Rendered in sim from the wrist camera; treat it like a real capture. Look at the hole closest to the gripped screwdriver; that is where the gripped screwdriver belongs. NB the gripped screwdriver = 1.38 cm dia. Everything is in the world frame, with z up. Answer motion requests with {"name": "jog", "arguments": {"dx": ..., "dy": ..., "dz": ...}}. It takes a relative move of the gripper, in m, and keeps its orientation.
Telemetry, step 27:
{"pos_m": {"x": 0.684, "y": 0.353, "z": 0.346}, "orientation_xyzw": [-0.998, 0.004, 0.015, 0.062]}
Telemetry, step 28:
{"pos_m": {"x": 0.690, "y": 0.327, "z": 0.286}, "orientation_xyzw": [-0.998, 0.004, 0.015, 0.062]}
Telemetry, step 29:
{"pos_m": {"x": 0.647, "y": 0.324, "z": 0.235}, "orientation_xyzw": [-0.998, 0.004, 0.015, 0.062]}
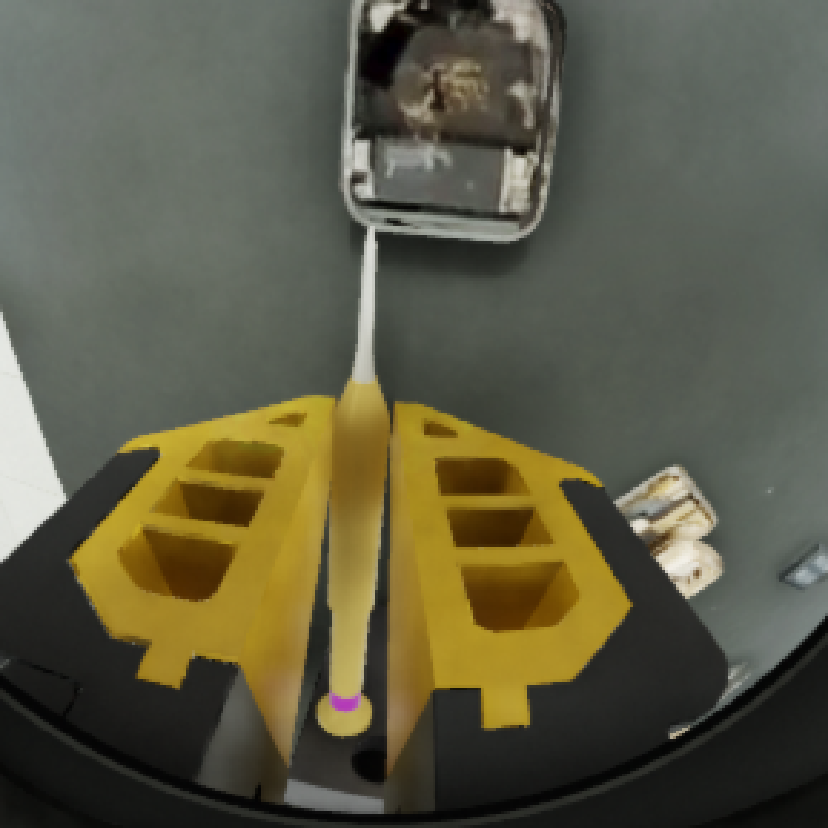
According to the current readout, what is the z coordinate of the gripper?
0.235
